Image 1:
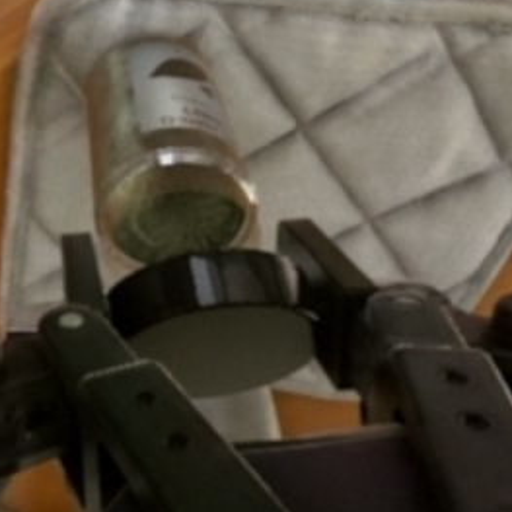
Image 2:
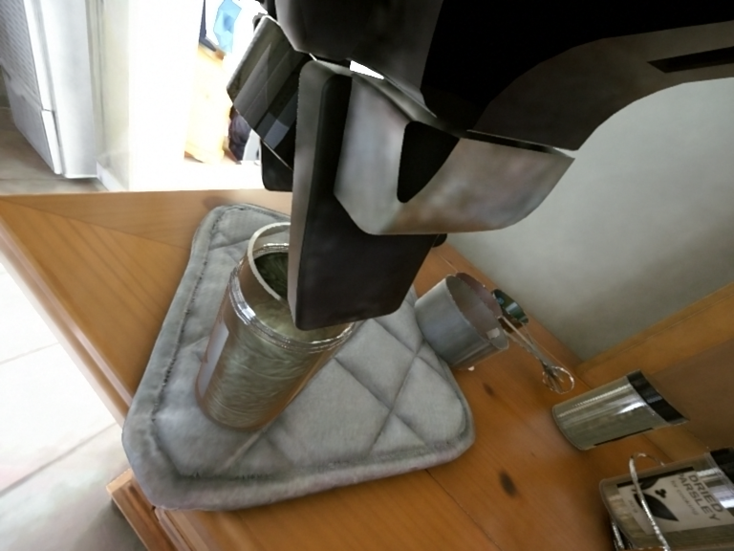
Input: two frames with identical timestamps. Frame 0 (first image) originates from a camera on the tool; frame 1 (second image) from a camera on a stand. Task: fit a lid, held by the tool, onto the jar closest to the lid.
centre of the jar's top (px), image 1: (181, 249)
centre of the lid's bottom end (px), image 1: (201, 305)
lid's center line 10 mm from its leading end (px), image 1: (211, 348)
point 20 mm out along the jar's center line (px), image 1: (193, 306)
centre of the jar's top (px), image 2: (317, 265)
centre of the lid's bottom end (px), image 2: (329, 171)
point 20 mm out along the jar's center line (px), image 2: (347, 214)
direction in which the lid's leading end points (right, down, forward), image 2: [-0.68, 0.66, 0.34]
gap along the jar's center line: 29.1 mm
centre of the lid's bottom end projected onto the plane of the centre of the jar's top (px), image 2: (284, 261)
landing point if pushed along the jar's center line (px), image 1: (182, 218)
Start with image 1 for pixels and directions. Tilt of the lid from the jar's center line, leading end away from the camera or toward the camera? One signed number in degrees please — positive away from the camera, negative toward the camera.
-15.1
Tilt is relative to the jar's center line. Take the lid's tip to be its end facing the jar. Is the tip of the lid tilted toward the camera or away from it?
toward
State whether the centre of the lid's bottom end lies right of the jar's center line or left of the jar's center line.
right
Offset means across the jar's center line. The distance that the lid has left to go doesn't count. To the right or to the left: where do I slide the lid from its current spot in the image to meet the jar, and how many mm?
To the left, 1.7 mm
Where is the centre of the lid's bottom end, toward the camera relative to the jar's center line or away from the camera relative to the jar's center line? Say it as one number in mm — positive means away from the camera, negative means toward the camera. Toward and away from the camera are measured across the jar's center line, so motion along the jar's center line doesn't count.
-10.1
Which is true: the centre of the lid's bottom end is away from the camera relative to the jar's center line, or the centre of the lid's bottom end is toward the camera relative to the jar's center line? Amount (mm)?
10.1 mm toward
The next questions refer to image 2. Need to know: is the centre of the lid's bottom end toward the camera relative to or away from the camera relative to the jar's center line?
toward
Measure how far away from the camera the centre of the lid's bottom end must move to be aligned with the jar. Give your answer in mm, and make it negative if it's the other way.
+5.5
